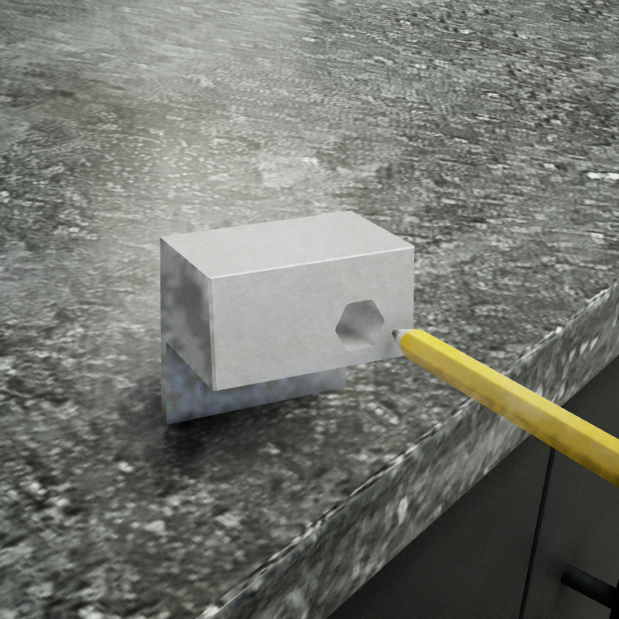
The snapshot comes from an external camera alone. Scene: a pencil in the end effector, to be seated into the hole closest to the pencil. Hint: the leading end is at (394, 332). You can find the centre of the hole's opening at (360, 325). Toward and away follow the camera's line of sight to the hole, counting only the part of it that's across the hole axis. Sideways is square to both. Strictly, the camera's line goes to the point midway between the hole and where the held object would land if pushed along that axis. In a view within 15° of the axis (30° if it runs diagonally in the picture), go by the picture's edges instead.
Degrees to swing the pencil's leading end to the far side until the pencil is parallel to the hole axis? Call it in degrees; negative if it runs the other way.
-4.1
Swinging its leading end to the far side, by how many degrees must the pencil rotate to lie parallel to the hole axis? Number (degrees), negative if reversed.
-4.1
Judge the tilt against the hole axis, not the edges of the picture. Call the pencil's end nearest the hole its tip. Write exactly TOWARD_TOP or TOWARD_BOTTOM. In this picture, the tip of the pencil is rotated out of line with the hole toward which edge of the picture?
TOWARD_BOTTOM
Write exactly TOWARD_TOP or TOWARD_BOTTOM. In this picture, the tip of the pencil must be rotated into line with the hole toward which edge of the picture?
TOWARD_TOP
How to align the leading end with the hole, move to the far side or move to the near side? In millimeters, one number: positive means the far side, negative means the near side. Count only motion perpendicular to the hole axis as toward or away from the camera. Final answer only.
-8
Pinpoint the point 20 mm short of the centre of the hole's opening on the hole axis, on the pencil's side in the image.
(397, 352)
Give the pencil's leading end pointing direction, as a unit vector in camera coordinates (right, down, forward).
[-0.38, -0.24, 0.90]
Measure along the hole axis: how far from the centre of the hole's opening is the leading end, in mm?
2 mm
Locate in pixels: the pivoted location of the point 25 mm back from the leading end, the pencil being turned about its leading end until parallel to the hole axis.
(444, 367)
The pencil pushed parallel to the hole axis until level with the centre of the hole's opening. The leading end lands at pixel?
(390, 329)
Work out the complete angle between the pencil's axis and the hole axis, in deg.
4.6
